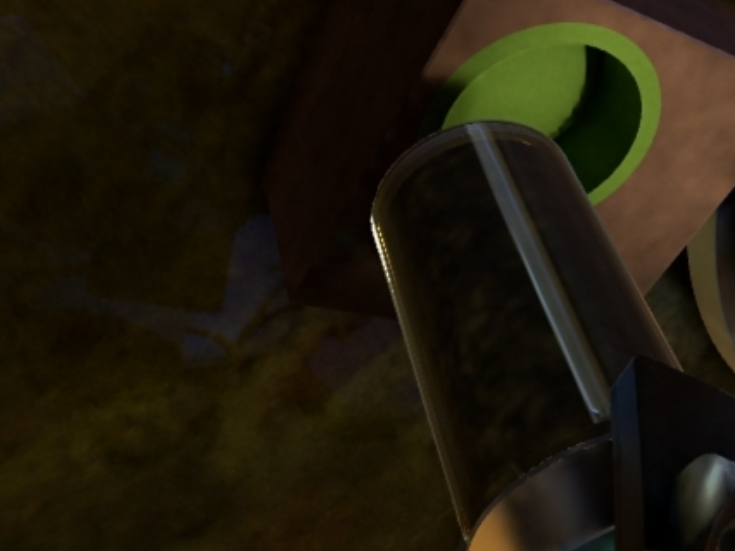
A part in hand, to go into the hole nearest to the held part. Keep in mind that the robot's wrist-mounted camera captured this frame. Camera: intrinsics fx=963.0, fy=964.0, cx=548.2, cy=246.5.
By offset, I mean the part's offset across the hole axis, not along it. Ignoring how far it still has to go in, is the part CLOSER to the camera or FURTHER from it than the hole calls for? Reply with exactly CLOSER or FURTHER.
CLOSER
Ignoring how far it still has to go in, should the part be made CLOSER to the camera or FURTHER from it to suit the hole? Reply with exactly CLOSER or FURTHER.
FURTHER
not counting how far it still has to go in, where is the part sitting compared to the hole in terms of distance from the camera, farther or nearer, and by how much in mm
nearer, 9 mm
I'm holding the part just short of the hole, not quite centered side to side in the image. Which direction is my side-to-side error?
Leftward.
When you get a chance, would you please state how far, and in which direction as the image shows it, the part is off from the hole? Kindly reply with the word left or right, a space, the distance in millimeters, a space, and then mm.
left 20 mm
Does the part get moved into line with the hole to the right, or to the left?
right
